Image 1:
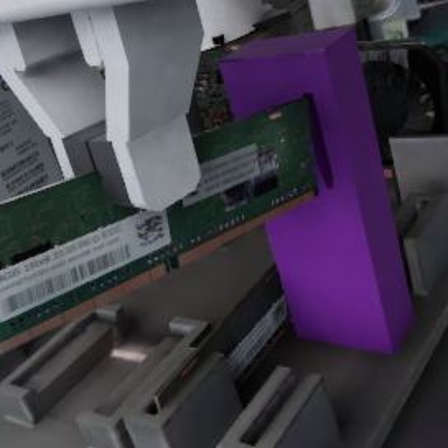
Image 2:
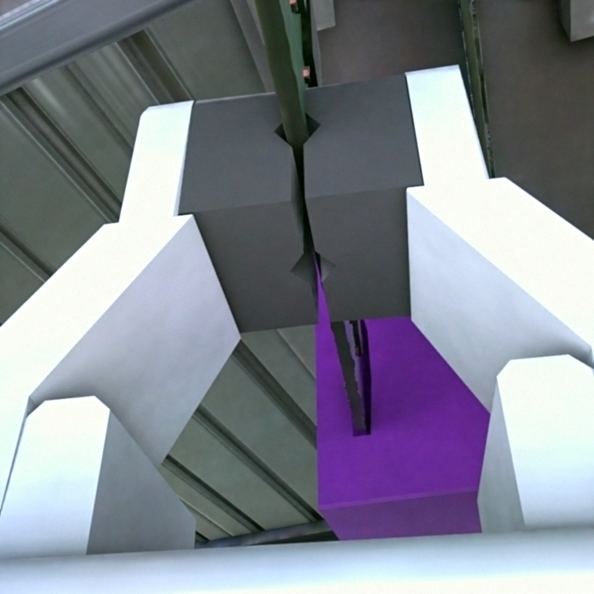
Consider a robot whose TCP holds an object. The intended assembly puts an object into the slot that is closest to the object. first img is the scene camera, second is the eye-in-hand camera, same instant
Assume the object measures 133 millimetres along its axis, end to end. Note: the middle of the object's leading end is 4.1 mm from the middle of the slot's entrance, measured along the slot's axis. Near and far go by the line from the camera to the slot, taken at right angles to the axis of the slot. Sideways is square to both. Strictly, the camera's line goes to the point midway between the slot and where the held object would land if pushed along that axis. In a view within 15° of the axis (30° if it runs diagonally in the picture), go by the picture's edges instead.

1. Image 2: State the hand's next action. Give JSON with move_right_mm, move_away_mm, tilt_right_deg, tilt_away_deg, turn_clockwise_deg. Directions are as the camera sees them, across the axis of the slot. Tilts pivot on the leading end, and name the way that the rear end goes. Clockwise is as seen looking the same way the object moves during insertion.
{"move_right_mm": -0.1, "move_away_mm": 0.4, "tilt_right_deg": -5, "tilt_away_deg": 12, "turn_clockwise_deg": 0}
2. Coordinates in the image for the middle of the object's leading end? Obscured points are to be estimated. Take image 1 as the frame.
(311,147)
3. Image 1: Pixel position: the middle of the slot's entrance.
(318,142)
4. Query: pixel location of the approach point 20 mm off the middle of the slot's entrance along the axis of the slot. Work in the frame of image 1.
(286,172)
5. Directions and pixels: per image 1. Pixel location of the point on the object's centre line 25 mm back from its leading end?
(256,170)
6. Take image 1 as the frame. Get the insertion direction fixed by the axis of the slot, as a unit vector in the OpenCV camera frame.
[0.57, -0.47, 0.68]
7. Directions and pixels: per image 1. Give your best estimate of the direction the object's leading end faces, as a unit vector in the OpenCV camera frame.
[0.72, -0.29, 0.63]
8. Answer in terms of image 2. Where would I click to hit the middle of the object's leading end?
(354,352)
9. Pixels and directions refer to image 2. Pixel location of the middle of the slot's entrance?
(358,362)
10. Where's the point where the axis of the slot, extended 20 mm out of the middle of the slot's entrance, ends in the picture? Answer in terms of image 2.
(332,301)
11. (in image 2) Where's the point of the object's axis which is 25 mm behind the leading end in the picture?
(342,288)
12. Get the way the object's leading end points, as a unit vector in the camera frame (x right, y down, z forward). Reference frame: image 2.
[0.15, 0.49, 0.86]
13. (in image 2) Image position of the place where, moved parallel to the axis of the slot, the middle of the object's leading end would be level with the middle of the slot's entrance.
(359,364)
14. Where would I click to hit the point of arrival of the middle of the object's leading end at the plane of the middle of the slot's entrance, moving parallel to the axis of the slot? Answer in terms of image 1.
(317,141)
